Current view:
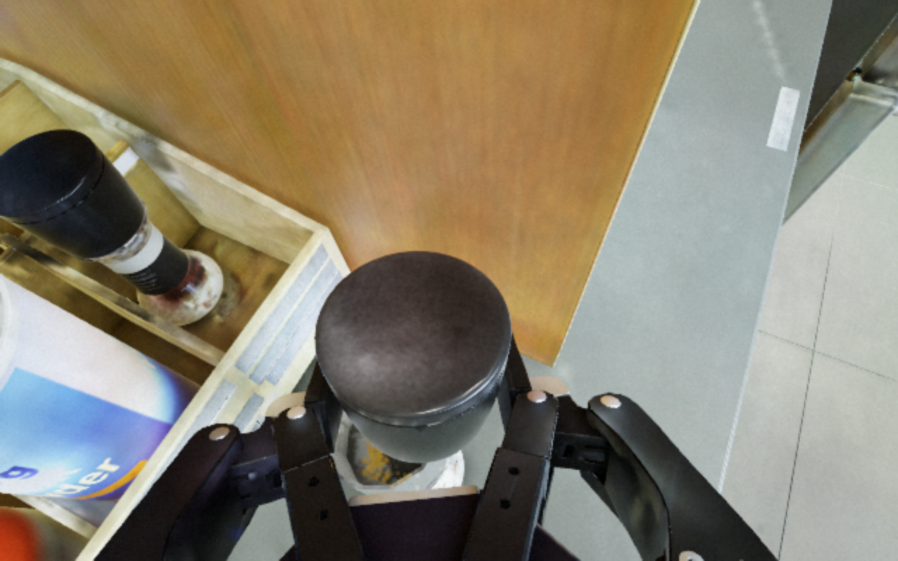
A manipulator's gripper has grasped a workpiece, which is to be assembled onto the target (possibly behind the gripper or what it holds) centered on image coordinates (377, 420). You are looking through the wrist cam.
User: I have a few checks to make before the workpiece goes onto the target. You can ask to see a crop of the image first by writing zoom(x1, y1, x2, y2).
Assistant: zoom(250, 190, 580, 520)
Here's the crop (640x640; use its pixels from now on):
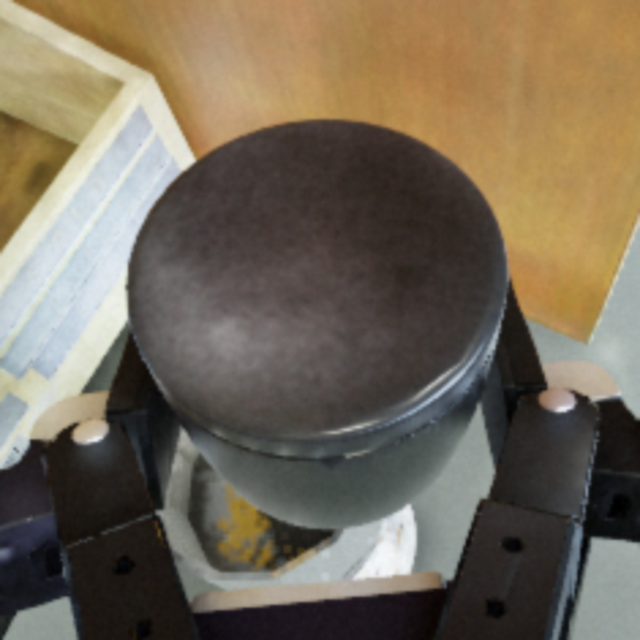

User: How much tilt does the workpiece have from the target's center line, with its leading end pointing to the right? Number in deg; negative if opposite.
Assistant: -3

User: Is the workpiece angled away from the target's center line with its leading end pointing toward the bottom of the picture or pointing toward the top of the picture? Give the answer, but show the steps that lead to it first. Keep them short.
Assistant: Leading end at x=335, y=398
50 mm back along its center line: x=315, y=254
If it were straight, that would be at x=297, y=308
The difference has a component of 55.5 px toward the top of the picture
At about 6.2 px/mm, that's 55.5 / 6.2 = 9.0 mm
Its top leans asin(9.0 / 50) = 10° that way, so its leading end points toward the bottom of the picture
Answer: down

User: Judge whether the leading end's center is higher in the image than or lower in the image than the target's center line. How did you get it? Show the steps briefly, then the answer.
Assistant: Leading end at x=335, y=398, target at x=248, y=447
Gap along the axis ≈ 6.7 mm
Pushed straight on, it lands at x=338, y=406
Its miss has a component of 39.1 px toward the top of the picture
Scale that way ≈ 5.05 px/mm
Offset = 39.1 / 5.05 = 7.7 mm
Answer: higher
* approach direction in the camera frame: [0.06, 0.47, 0.88]
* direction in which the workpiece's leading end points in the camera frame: [0.02, 0.62, 0.78]
